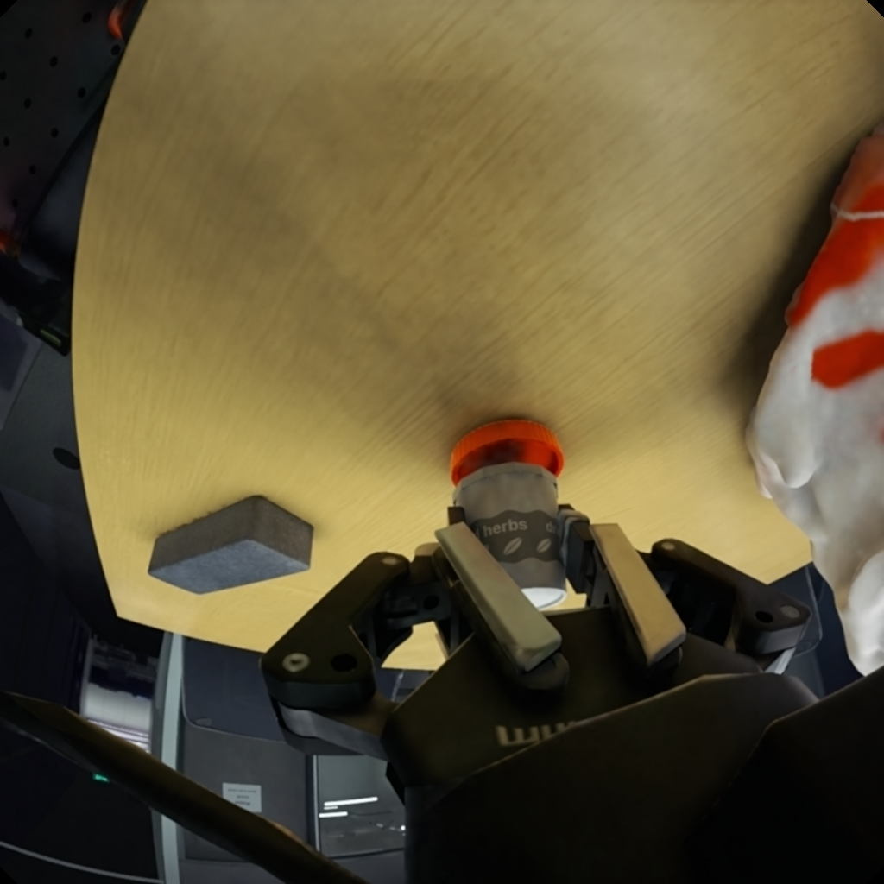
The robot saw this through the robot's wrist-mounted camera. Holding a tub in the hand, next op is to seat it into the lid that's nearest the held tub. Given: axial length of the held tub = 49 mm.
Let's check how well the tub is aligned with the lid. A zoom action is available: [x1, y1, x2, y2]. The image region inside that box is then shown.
[410, 420, 660, 670]
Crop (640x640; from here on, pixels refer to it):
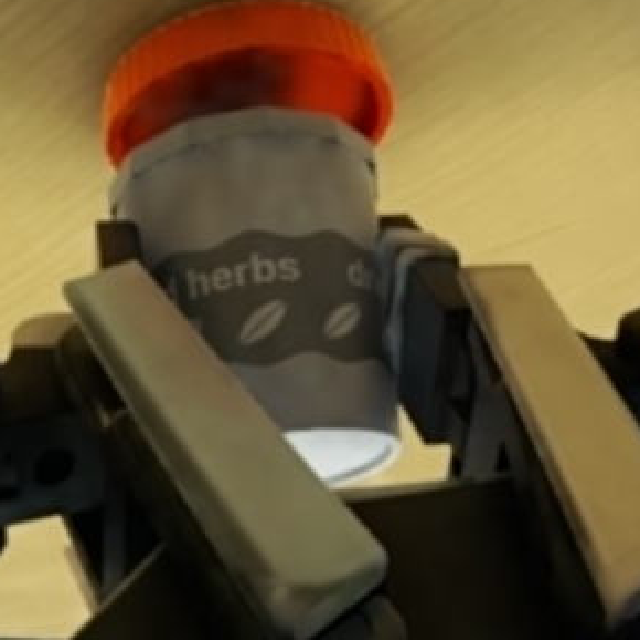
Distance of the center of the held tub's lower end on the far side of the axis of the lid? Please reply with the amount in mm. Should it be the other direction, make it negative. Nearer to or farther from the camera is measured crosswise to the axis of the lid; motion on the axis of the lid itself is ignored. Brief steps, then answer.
Leading end at (243, 184), lid at (251, 134)
Gap along the axis ≈ 11.3 mm
Pushed straight in, it lands at (234, 128)
Its miss has a component of 9.2 px closer to the camera
Scale that way ≈ 3.1 px/mm
Offset = 9.2 / 3.1 = 3.0 mm
So: -3.0
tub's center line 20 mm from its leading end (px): (258, 292)
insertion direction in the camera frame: [-0.06, -0.79, 0.61]
